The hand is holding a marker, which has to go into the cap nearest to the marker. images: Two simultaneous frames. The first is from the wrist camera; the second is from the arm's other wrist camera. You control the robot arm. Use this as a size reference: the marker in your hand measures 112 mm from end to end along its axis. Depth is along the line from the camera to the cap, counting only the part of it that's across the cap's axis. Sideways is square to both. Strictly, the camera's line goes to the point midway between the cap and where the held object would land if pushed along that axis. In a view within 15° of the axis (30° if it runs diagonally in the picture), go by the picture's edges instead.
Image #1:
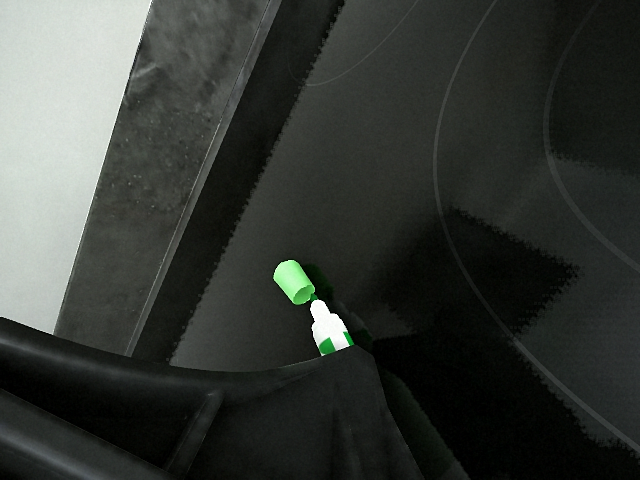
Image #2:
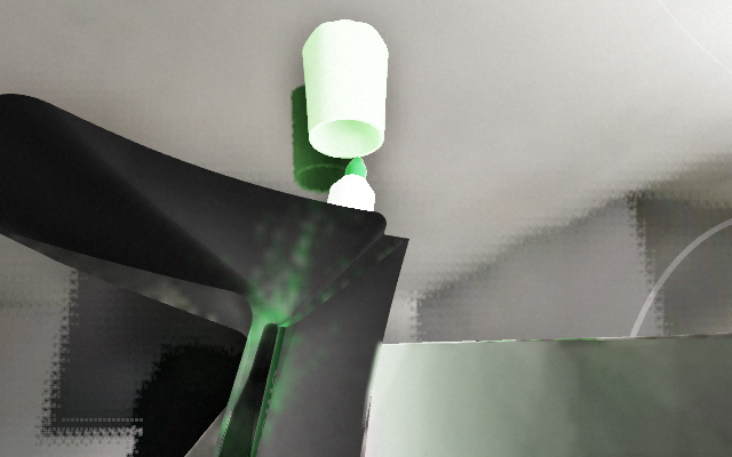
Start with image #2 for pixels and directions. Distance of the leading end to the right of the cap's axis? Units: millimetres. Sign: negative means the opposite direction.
+2.4
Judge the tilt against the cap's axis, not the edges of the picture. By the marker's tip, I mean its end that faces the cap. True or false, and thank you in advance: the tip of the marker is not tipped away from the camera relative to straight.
False
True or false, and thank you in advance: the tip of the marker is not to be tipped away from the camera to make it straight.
True
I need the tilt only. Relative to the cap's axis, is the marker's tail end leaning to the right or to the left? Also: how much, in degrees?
8.9 deg left
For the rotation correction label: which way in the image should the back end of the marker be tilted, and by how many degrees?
Right, 8.9°
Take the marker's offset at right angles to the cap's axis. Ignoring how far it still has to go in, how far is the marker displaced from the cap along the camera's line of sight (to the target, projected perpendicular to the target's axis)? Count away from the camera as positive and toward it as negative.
+3.3 mm
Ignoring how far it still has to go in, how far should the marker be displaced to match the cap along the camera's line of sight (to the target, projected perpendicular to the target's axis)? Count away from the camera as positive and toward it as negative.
-3.3 mm
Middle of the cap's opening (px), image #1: (304, 295)
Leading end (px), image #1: (311, 294)
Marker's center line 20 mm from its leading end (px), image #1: (325, 323)
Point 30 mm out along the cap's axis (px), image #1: (333, 334)
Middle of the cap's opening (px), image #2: (346, 139)
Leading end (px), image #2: (358, 158)
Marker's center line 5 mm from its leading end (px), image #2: (355, 177)
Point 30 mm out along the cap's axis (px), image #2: (348, 279)
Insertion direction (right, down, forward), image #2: [-0.03, -0.93, 0.36]
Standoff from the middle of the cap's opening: 2.7 mm
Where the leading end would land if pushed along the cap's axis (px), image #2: (358, 147)
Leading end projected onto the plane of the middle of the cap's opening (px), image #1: (309, 291)
